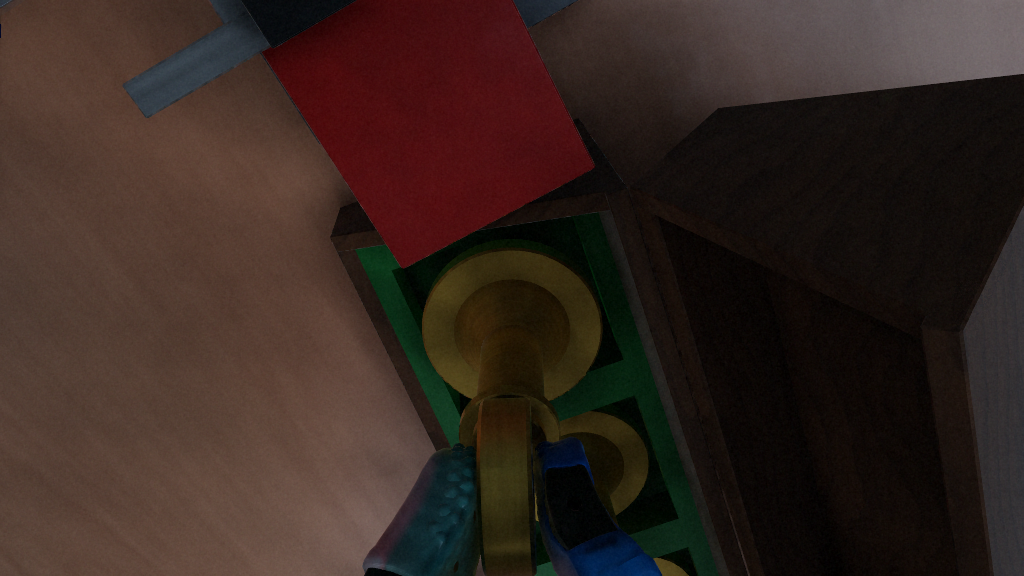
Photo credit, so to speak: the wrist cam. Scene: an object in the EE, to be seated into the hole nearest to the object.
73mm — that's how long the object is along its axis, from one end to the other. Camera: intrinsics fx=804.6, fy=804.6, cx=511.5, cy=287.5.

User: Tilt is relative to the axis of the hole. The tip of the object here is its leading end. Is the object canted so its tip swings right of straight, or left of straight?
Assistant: Right

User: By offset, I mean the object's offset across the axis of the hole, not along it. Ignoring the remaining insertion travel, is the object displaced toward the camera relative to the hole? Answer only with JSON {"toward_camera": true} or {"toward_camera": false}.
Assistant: {"toward_camera": true}
